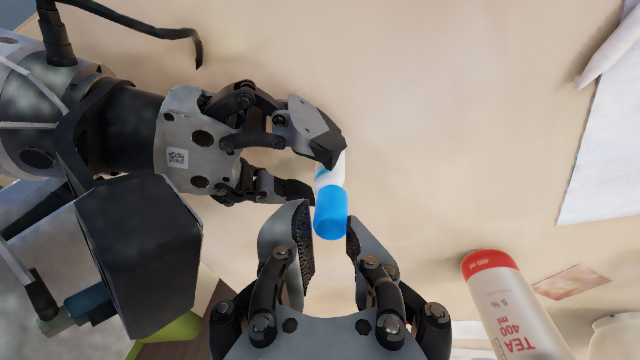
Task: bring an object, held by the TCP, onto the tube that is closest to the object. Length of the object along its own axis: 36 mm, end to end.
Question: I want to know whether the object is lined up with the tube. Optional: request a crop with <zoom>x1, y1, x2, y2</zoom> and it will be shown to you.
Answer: <zoom>280, 160, 380, 260</zoom>
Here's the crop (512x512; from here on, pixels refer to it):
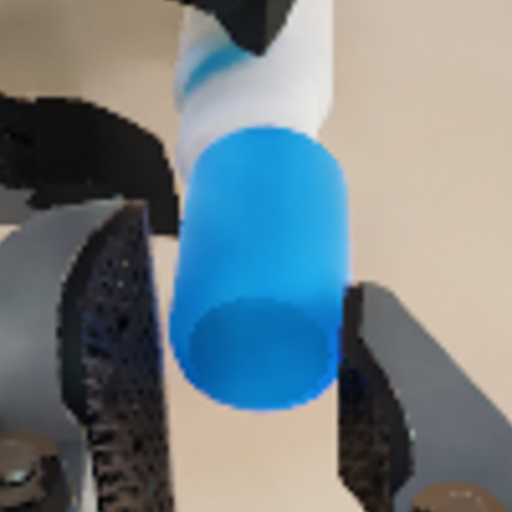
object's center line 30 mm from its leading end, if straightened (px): (257, 344)
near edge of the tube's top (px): (248, 110)
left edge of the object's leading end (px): (186, 187)

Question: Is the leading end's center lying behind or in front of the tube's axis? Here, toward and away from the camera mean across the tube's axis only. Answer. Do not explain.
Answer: behind

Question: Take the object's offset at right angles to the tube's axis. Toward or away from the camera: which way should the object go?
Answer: Toward the camera

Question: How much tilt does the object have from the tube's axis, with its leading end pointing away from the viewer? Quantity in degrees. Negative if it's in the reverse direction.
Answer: 8.0

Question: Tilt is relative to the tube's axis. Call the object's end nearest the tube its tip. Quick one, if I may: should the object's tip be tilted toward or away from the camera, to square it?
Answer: Toward
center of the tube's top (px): (245, 166)
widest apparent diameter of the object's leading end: 161 px
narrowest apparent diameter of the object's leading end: 132 px

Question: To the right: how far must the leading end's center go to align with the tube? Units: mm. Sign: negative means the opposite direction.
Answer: -3.6

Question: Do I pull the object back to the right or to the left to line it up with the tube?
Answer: left
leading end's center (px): (267, 193)
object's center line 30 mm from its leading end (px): (260, 321)
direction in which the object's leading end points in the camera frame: [0.07, -0.50, 0.86]
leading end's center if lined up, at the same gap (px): (244, 178)
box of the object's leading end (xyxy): [187, 124, 347, 257]
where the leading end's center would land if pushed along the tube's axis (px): (267, 181)
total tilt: 8.0°
